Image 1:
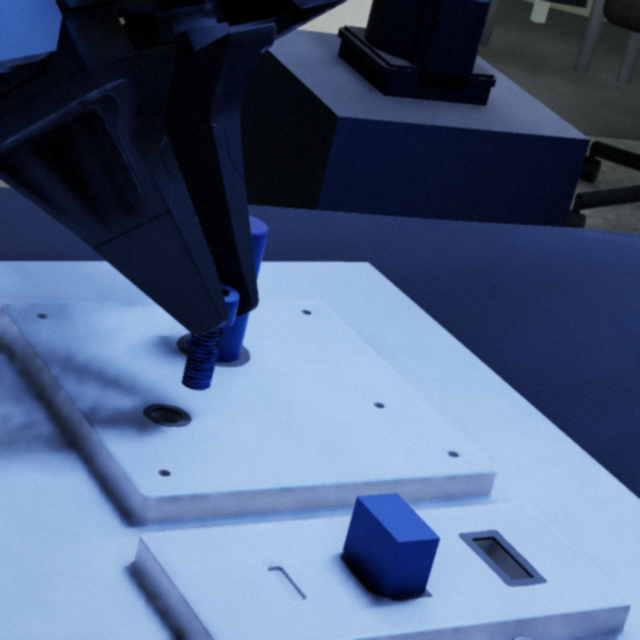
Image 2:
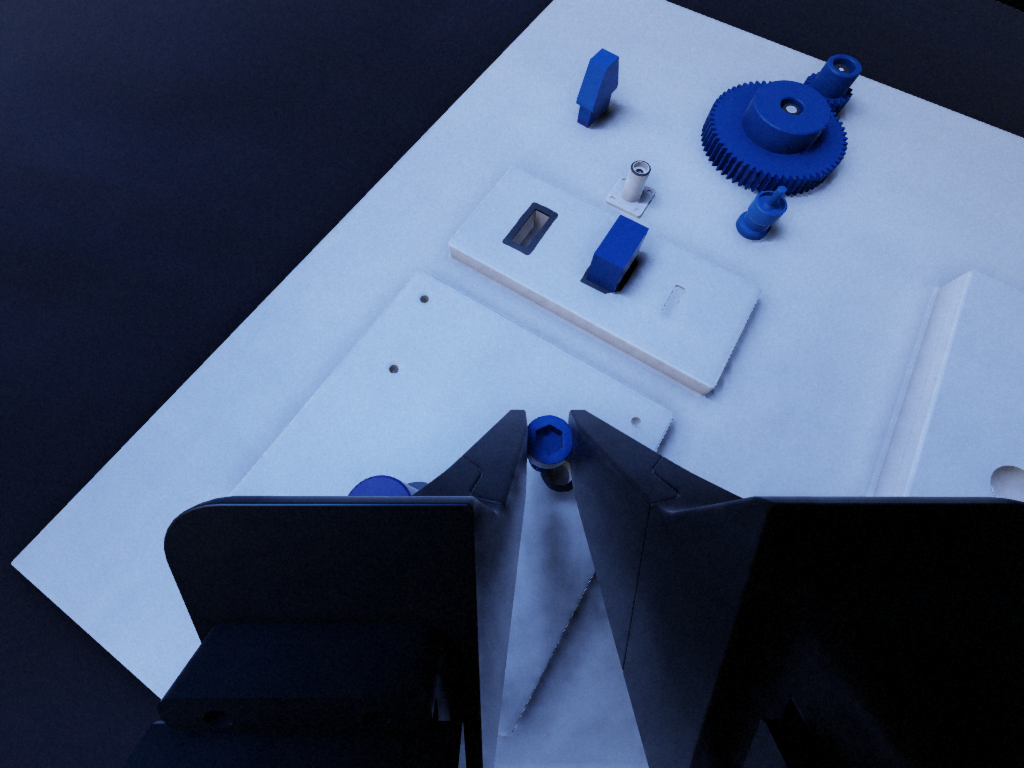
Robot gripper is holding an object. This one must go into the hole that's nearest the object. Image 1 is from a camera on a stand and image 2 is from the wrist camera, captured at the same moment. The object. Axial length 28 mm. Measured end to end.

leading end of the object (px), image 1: (195, 384)
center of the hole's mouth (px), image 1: (167, 415)
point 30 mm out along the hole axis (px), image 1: (188, 316)
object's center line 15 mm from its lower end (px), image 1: (206, 335)
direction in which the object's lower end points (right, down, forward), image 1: [-0.23, 0.89, 0.39]
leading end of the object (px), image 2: (541, 458)
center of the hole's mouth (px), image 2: (560, 471)
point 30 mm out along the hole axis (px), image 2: (574, 455)
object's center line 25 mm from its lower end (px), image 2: (548, 441)
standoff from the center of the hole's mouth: 9 mm
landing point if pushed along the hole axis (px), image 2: (539, 463)
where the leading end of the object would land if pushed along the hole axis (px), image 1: (189, 411)

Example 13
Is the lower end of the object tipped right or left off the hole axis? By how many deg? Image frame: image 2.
right, 1°

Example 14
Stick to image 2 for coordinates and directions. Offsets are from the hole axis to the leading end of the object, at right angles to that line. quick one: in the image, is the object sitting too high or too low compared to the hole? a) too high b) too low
a

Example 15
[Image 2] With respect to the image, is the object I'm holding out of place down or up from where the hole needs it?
up
